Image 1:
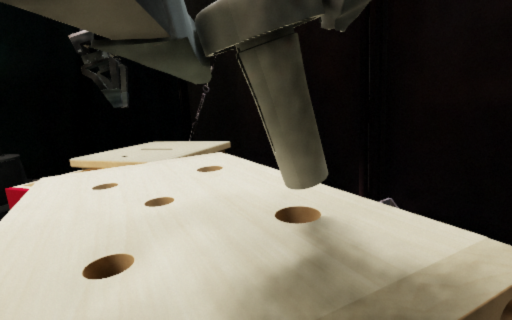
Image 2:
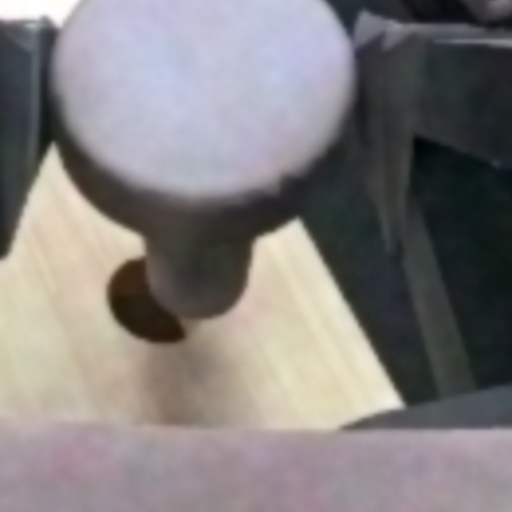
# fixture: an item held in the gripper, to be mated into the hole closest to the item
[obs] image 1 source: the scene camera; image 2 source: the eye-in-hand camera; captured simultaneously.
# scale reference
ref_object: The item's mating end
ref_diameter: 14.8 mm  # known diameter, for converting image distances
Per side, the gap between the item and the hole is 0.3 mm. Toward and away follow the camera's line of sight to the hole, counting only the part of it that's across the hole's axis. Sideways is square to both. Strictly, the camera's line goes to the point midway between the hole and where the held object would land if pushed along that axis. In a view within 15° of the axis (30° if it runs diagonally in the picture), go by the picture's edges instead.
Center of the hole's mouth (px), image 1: (297, 214)
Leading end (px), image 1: (306, 178)
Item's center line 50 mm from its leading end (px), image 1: (258, 17)
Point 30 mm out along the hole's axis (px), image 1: (293, 126)
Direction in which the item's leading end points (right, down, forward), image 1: [0.32, 0.89, 0.32]
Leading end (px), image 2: (197, 276)
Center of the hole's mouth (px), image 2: (156, 299)
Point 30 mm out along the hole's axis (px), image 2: (211, 190)
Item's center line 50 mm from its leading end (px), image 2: (202, 89)
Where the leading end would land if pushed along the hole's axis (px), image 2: (174, 319)
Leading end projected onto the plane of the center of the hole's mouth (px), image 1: (307, 217)

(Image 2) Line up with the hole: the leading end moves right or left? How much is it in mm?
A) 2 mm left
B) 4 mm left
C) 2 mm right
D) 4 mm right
B

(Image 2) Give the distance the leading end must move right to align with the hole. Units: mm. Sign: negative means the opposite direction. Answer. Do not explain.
-4

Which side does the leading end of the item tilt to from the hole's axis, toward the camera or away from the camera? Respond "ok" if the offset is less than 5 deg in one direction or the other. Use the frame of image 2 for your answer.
Away

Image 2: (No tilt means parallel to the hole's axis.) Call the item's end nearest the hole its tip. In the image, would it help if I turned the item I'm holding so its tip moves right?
No

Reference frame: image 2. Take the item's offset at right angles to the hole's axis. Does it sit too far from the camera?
No.

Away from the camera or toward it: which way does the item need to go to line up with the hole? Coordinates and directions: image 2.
away

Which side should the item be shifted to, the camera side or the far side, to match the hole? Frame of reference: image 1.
The far side, 3 mm.

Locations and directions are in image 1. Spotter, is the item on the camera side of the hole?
Yes
